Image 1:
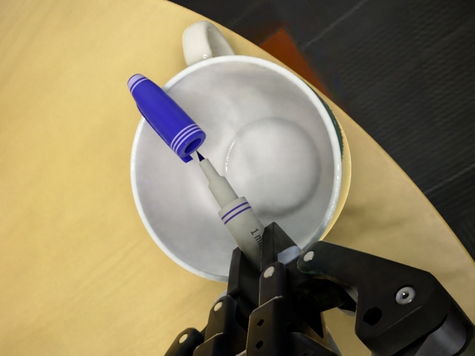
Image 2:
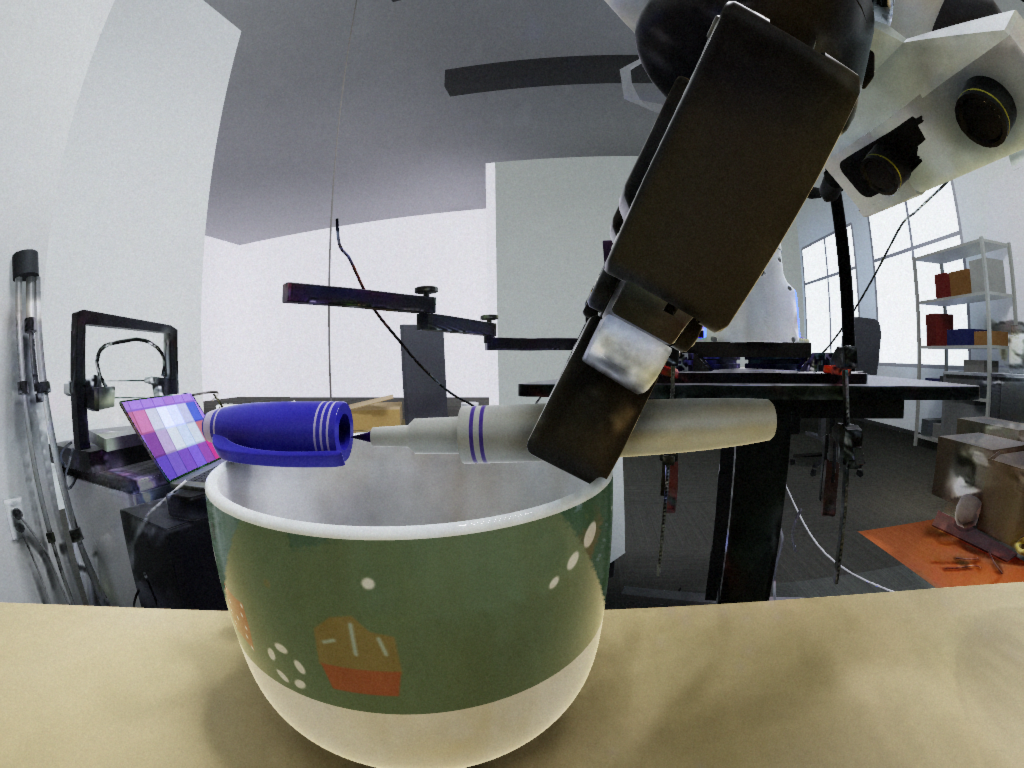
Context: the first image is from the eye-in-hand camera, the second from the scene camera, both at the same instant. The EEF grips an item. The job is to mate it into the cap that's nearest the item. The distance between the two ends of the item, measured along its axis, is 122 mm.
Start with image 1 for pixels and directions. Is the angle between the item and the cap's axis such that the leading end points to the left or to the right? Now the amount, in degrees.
Right, 9 degrees
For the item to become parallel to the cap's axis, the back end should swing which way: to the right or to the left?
Right
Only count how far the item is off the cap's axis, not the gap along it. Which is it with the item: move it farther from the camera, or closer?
Move it closer to the camera, 1.5 mm.
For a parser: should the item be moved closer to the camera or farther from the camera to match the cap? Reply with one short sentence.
It should be moved closer to the camera.
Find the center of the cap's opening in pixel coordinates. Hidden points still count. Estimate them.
[192, 145]
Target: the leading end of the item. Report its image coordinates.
[195, 149]
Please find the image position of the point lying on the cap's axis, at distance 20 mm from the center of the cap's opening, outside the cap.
[218, 173]
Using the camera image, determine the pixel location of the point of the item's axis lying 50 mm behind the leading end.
[247, 230]
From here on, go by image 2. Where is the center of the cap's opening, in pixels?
[344, 432]
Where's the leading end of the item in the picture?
[349, 437]
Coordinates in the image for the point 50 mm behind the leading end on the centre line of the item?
[517, 433]
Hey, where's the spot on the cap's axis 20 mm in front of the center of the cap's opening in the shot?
[409, 433]
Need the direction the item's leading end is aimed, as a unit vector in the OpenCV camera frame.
[-0.99, 0.05, 0.11]
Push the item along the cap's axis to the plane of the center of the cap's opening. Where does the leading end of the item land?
[344, 436]
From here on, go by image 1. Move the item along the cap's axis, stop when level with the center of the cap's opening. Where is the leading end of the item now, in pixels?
[193, 146]
